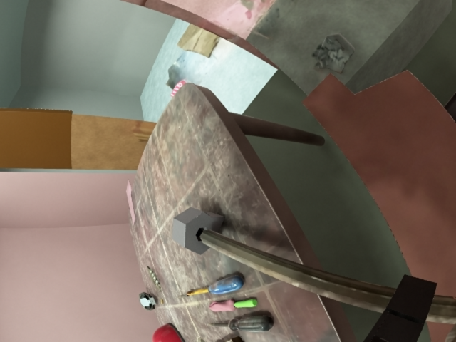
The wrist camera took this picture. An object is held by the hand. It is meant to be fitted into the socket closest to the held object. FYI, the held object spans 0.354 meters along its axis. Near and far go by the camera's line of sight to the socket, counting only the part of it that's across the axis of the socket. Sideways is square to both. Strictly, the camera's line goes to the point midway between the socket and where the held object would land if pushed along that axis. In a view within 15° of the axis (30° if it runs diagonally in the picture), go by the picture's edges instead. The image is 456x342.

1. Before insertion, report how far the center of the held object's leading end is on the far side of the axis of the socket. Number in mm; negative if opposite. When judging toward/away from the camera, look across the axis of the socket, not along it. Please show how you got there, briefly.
Leading end at [205, 235], socket at [202, 234]
Gap along the axis ≈ 10.4 mm
Pushed straight in, it lands at [201, 233]
Its miss has a component of 0.9 px closer to the camera
Scale that way ≈ 0.53 px/mm
Offset = 0.9 / 0.53 = 1.7 mm
So: -1.7

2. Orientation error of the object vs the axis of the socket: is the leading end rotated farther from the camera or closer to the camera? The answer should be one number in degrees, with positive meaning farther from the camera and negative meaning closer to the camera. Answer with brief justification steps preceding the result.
If it were straight, the object would be seen about 40° from end-on
It's seen about 41° from end-on
Its back end leans 41 - 40 = 1° farther from the camera, so its leading end points closer to the camera
So: -1
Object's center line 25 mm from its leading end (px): [216, 241]
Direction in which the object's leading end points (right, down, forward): [-0.67, -0.04, 0.74]
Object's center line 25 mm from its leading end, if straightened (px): [216, 241]
